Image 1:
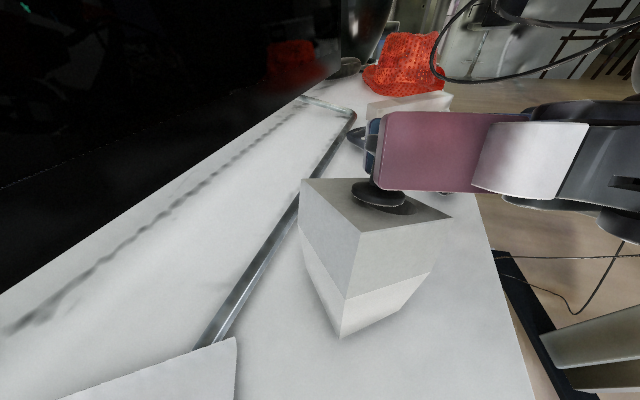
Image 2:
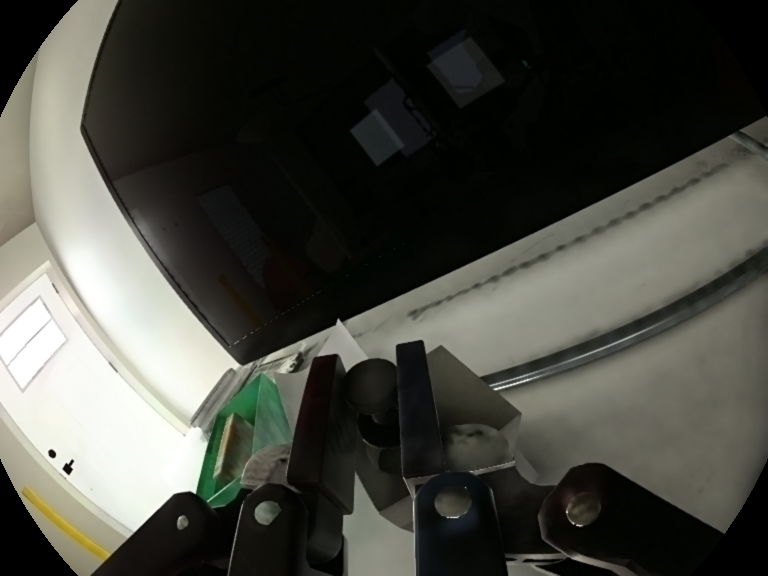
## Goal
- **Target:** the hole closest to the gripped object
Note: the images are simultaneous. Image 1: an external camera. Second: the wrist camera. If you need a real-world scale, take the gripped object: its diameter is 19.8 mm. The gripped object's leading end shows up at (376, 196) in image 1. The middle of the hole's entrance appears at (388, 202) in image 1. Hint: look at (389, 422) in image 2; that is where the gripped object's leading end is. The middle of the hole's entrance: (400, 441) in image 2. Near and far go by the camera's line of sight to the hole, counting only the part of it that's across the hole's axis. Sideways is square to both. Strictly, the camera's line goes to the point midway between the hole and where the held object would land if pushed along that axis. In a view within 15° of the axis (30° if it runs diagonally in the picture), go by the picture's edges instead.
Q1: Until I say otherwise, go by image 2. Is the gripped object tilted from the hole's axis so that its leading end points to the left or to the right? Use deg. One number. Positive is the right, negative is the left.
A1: -1
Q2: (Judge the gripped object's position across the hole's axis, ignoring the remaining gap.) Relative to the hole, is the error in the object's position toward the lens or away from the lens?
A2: Away from the lens
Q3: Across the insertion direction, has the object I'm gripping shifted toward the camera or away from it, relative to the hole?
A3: It has shifted away from the camera.
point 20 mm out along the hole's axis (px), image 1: (403, 152)
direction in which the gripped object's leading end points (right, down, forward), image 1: [-0.11, 0.92, 0.37]
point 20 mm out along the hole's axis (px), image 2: (382, 408)
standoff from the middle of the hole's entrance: 2.7 mm
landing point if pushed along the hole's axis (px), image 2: (391, 426)
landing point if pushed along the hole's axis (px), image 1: (374, 202)
